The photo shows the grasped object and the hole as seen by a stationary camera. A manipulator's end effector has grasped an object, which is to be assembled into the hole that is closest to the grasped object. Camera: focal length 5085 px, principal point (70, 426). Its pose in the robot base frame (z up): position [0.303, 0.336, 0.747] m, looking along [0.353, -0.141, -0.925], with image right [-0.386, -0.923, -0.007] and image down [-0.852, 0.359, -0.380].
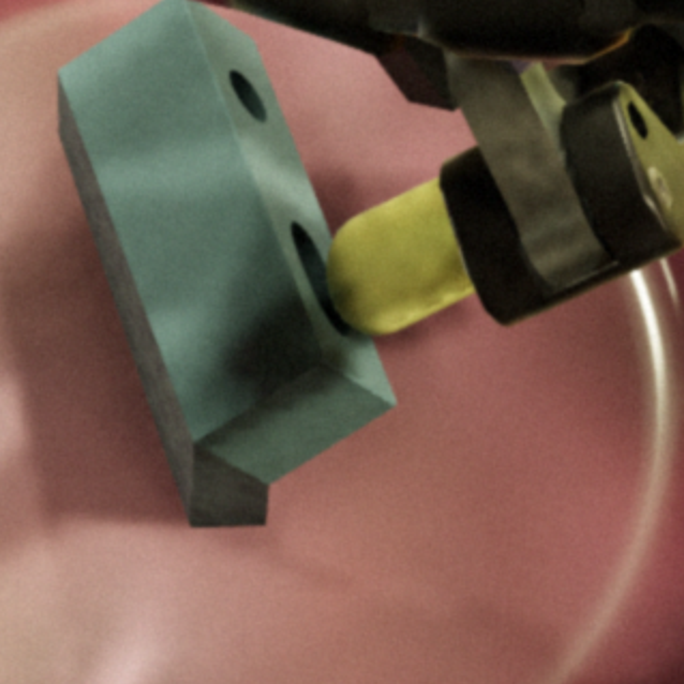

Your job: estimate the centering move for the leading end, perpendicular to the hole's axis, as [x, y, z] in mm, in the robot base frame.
[3.5, -0.3, -0.5]

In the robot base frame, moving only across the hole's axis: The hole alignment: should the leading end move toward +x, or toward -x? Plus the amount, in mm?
3.5 mm +x

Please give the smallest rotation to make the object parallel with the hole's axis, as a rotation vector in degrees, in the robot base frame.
[-2, 3, 5]

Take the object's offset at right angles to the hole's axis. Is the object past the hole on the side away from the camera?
No

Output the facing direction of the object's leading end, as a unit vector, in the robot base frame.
[0.11, 0.87, -0.49]

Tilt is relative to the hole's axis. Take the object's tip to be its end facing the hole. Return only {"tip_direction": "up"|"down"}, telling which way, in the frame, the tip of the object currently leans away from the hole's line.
{"tip_direction": "up"}

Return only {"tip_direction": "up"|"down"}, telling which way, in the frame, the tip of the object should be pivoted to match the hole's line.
{"tip_direction": "down"}

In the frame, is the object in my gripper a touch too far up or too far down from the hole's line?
down

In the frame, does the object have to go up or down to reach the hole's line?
It has to go up in the frame.

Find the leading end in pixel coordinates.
(330, 295)

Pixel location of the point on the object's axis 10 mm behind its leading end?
(387, 267)

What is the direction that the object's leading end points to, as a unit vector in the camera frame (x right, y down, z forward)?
[-0.84, 0.40, 0.37]

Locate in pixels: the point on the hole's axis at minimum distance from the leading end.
(323, 276)

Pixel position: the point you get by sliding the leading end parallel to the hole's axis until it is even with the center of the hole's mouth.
(327, 297)
